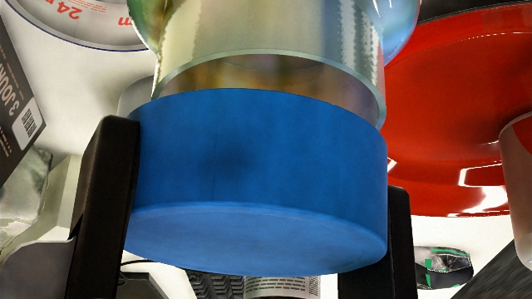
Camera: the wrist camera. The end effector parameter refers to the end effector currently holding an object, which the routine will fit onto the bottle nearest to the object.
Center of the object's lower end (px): (252, 151)
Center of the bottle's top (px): (268, 117)
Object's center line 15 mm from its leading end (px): (248, 214)
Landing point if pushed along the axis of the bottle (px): (254, 125)
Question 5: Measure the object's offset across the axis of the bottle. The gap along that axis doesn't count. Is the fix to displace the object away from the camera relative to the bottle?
No
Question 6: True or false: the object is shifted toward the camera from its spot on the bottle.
False
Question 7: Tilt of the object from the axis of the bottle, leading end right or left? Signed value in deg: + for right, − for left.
1.2
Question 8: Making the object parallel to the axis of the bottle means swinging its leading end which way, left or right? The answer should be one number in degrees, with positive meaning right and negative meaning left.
-1.2
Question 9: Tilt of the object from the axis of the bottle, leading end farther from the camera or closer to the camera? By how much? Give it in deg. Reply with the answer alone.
3.4° closer
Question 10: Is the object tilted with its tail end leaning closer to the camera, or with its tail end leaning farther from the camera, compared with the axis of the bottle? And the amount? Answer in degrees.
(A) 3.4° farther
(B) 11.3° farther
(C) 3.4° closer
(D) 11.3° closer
A
